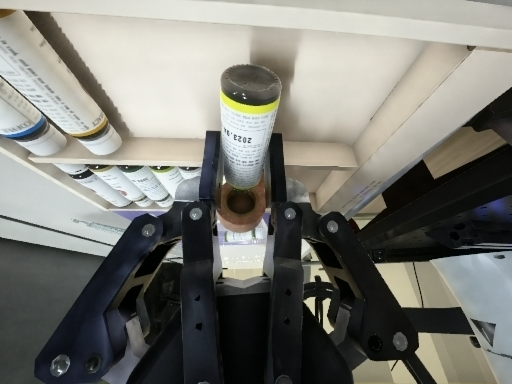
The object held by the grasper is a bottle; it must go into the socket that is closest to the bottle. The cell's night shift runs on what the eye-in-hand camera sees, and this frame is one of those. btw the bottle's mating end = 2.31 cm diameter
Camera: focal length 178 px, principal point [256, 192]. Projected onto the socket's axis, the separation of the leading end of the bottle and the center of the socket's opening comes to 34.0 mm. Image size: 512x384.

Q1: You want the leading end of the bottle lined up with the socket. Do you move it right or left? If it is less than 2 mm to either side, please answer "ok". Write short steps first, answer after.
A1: Leading end at [241, 183], socket at [241, 200]
Gap along the axis ≈ 34.0 mm
Pushed straight in, it lands at [240, 203]
Its miss has a component of 0.5 px left
Scale that way ≈ 1.15 px/mm
Offset = 0.5 / 1.15 = 0.4 mm
So: ok
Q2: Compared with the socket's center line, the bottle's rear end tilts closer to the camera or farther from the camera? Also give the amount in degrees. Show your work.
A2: Leading end at [241, 183]
50 mm back along its center line: [247, 122]
If it were straight, that would be at [245, 127]
The difference has a component of 4.8 px farther from the camera
At about 1.54 px/mm, that's 4.8 / 1.54 = 3.1 mm
Its rear end leans asin(3.1 / 50) = 4° that way, so its leading end points closer to the camera
So: Farther, 4°
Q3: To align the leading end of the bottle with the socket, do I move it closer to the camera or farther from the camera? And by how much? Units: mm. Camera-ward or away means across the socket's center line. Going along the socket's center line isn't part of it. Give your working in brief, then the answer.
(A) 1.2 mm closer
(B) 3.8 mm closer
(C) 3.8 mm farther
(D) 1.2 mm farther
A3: Leading end at [241, 183], socket at [241, 200]
Gap along the axis ≈ 34.0 mm
Pushed straight in, it lands at [240, 203]
Its miss has a component of 3.9 px closer to the camera
Scale that way ≈ 1.04 px/mm
Offset = 3.9 / 1.04 = 3.8 mm
So: C
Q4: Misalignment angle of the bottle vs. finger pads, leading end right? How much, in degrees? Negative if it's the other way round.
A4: -2
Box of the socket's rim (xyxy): [226, 187, 256, 214]
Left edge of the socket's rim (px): [226, 199]
